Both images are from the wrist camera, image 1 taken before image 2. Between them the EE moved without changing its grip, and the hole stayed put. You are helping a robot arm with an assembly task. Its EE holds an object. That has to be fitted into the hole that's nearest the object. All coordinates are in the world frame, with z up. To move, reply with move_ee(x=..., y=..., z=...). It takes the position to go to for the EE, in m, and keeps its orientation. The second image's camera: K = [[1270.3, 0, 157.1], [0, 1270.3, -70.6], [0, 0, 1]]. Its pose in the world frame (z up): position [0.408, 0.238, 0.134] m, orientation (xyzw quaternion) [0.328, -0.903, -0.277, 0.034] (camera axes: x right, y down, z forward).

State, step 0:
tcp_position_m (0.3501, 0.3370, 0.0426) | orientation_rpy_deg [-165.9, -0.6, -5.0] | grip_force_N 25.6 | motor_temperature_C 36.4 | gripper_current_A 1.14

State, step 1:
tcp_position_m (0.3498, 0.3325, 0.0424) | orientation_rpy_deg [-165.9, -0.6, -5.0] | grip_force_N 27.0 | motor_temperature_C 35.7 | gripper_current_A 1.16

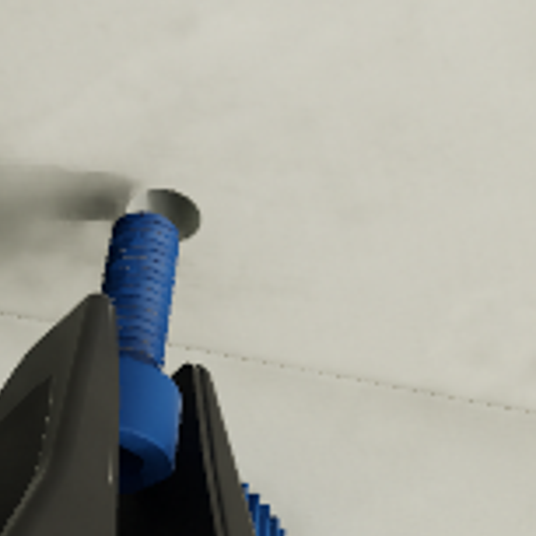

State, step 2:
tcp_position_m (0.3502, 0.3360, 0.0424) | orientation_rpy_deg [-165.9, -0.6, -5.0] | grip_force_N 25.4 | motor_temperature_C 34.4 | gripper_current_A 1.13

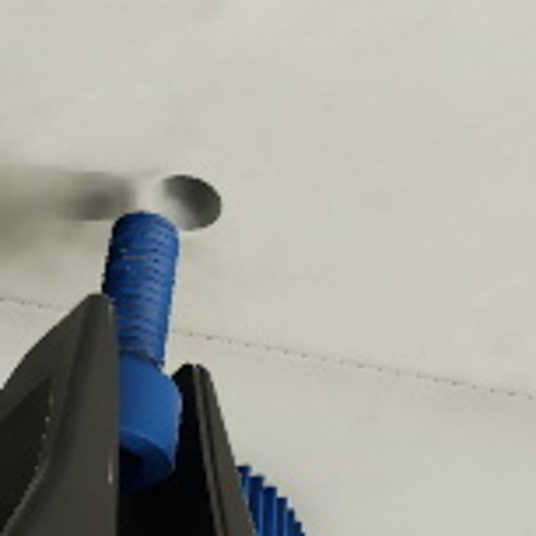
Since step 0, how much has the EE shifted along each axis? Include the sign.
(0.0001, -0.0010, -0.0002)
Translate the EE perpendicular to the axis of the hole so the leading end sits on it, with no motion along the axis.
move_ee(x=0.3467, y=0.3342, z=0.0424)
